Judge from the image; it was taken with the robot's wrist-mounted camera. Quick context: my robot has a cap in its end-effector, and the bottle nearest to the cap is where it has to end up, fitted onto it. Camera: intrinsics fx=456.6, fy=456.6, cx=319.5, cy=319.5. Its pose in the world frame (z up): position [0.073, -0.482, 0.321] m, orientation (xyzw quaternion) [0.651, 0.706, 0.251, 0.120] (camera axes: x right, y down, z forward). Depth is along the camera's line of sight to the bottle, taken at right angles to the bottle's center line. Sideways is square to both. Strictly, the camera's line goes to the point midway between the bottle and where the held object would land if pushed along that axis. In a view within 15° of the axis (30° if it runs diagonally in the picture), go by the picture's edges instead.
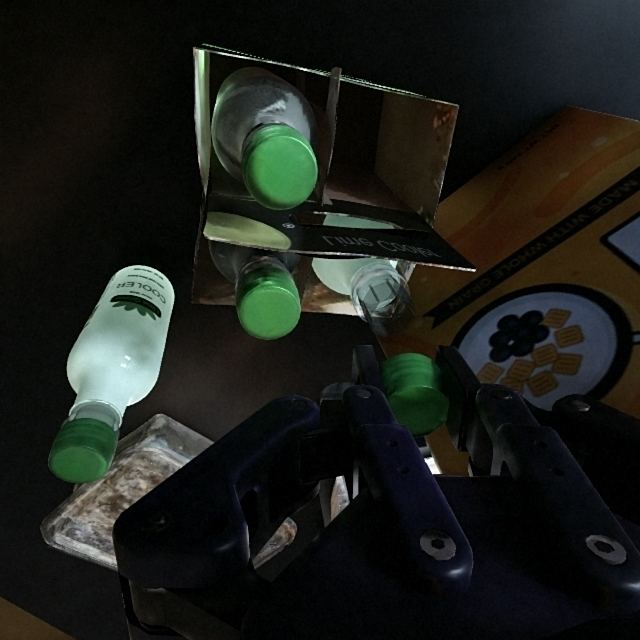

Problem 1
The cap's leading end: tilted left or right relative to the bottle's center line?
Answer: right
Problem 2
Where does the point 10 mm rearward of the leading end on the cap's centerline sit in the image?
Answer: (410, 398)
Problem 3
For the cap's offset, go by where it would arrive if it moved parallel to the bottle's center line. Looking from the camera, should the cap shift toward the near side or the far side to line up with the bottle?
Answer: Near side
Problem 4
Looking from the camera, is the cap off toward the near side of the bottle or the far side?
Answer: Far side
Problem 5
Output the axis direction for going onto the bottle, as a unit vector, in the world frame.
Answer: [0.00, 0.00, -1.00]
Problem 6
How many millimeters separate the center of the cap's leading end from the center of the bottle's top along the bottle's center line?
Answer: 31 mm
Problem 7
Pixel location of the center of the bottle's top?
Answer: (392, 316)
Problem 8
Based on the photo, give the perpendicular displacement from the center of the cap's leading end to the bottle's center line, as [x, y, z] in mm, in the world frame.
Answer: [-8.8, 2.3, 0.0]
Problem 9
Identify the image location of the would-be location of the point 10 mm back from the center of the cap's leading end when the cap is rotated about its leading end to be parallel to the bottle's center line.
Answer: (414, 397)
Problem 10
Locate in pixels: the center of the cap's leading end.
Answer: (405, 379)
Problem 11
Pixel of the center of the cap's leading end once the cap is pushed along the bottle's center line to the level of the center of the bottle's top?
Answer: (382, 334)
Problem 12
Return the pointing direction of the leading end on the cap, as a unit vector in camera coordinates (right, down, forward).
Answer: [-0.01, -0.55, 0.83]
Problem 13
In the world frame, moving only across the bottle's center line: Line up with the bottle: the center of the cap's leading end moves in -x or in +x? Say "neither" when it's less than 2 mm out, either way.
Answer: -x
